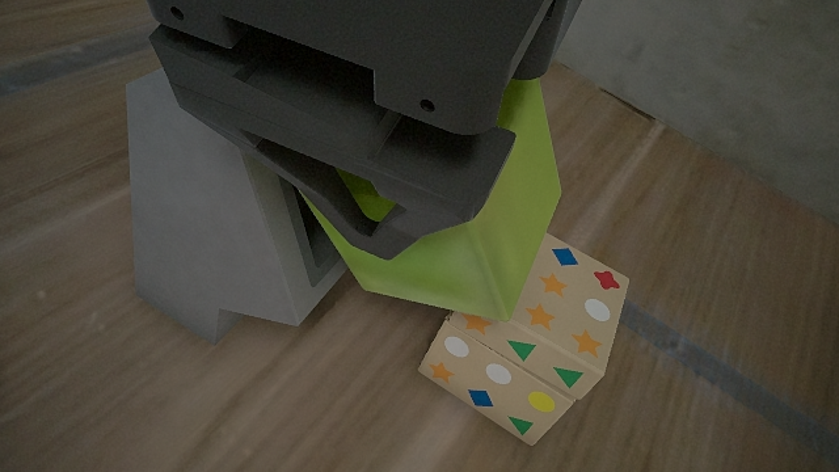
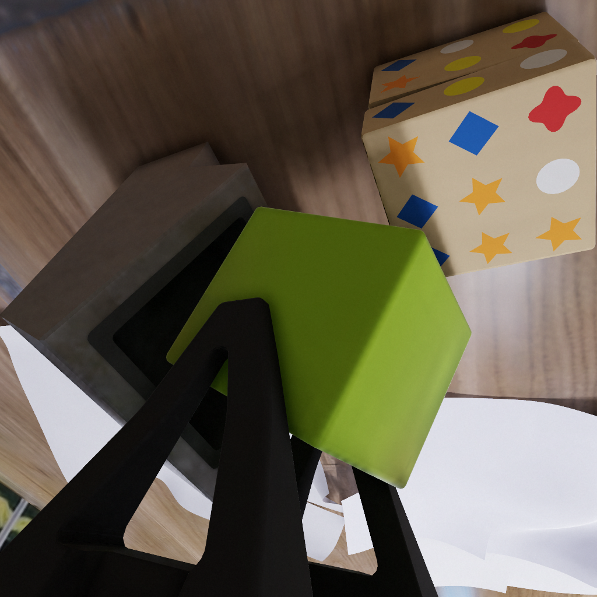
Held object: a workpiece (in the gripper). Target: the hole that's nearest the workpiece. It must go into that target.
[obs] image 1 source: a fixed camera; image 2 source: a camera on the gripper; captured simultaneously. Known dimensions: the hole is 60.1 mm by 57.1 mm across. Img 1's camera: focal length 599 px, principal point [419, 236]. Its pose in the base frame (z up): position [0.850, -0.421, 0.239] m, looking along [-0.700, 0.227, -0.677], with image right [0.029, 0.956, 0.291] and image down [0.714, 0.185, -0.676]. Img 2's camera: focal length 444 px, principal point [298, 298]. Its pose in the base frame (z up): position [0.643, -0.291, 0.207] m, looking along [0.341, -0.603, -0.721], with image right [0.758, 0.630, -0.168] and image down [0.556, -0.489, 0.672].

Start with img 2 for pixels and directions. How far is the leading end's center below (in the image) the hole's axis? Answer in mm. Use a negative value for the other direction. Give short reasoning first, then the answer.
Leading end at [263, 319], hole at [228, 336]
Gap along the axis ≈ 8.1 mm
Pushed straight in, it lands at [248, 315]
Its miss has a component of 26.1 px toward the top of the picture
Scale that way ≈ 2.89 px/mm
Offset = 26.1 / 2.89 = 9.0 mm
Answer: -9.0
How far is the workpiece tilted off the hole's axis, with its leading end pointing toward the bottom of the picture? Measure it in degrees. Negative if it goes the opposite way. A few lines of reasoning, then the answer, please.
Leading end at [263, 319]
50 mm back along its center line: [391, 367]
If it were straight, that would be at [390, 354]
The difference has a component of 13.1 px toward the bottom of the picture
At about 3.75 px/mm, that's 13.1 / 3.75 = 3.5 mm
Its rear end leans asin(3.5 / 50) = 4° that way, so its leading end points toward the top of the picture
Answer: -4
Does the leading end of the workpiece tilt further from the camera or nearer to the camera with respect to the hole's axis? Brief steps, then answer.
Leading end at [263, 319]
50 mm back along its center line: [391, 367]
If it were straight, that would be at [390, 354]
The difference has a component of 4.7 px further from the camera
At about 1.85 px/mm, that's 4.7 / 1.85 = 2.5 mm
Its rear end leans asin(2.5 / 50) = 3° that way, so its leading end points nearer to the camera
Answer: nearer
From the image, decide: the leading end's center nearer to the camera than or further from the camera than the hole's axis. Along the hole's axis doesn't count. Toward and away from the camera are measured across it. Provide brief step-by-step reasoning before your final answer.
Img 2: leading end at [263, 319], hole at [228, 336]
Img 1: leading end at [370, 182], hole at [344, 153]
Let g be the gap along the axis, d the offset away from img 2's camera, and s the offset downward in img 2
s ≈ -9.0 mm
In img 2 it looks 9.1 mm out along the axis: 0.65 g + 0.76 d + 0.03 s = 9.1
In img 1 it looks 9.5 mm out along the axis: 0.84 g - 0.27 d - 0.47 s = 9.5
Solving: g = 8.0 mm, d = 5.5 mm
Answer: further
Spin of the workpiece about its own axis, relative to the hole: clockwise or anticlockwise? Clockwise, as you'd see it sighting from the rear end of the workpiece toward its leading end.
anticlockwise
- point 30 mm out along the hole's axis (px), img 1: [423, 159]
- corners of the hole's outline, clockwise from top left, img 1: [270, 109], [371, 43], [396, 183], [316, 270]
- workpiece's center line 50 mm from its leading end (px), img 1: [503, 197]
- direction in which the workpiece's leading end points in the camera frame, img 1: [-0.86, -0.14, 0.49]
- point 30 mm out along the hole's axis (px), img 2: [292, 357]
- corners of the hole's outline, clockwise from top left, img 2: [109, 337], [241, 214], [308, 336], [216, 452]
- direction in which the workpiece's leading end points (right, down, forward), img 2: [-0.74, -0.23, 0.63]
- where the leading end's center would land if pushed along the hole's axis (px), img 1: [351, 180]
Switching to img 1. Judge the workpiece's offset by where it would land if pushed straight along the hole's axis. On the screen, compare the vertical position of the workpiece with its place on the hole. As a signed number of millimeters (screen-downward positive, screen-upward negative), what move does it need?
-9.1 mm
